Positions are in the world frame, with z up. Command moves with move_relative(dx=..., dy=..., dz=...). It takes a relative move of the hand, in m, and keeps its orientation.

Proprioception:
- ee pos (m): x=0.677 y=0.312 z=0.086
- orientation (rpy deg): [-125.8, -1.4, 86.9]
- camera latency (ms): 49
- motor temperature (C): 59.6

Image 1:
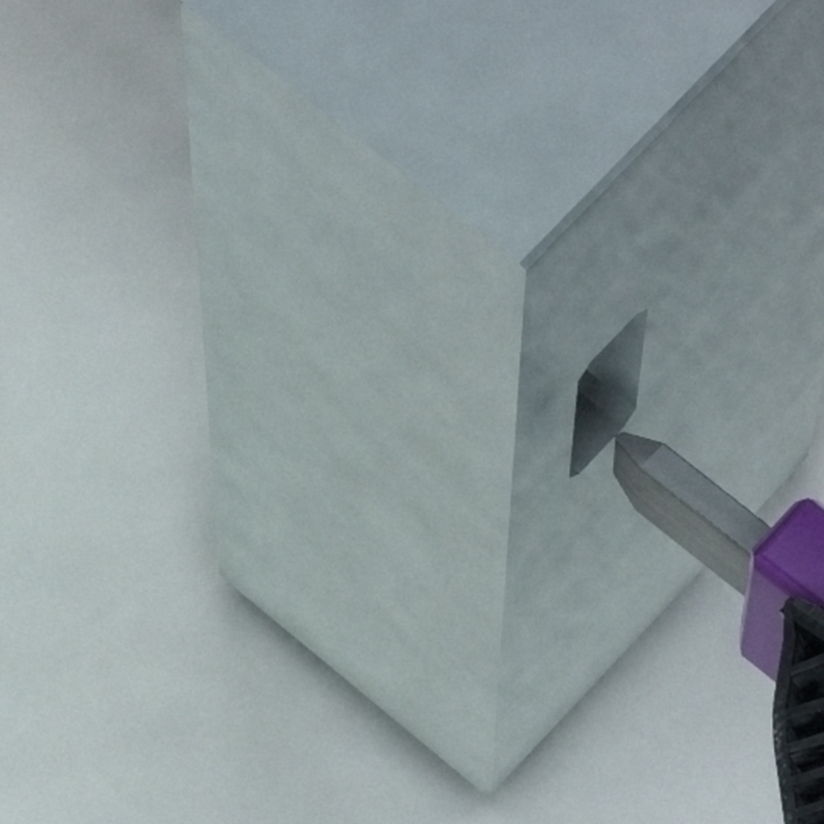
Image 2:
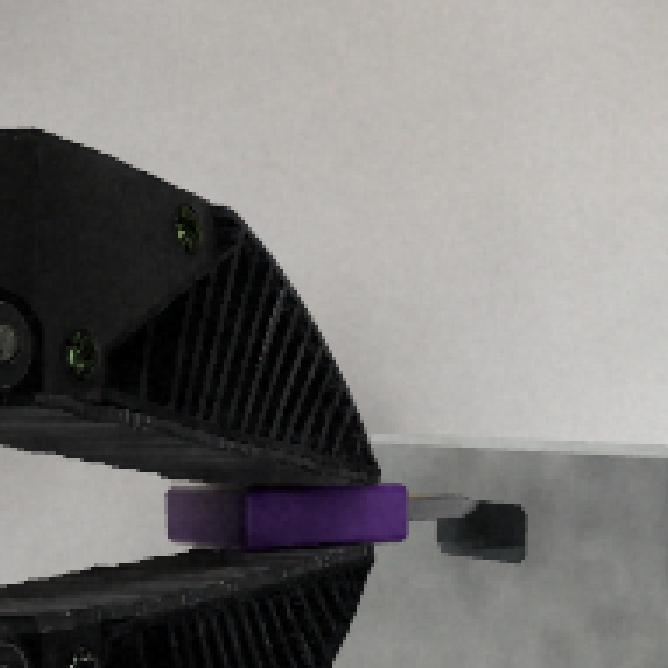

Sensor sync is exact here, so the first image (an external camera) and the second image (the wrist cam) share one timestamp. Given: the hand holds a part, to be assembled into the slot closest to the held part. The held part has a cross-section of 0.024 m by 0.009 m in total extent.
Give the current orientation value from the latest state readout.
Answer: [-125.8, -1.4, 86.9]
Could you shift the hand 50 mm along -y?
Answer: move_relative(dx=0.000, dy=-0.050, dz=0.000)
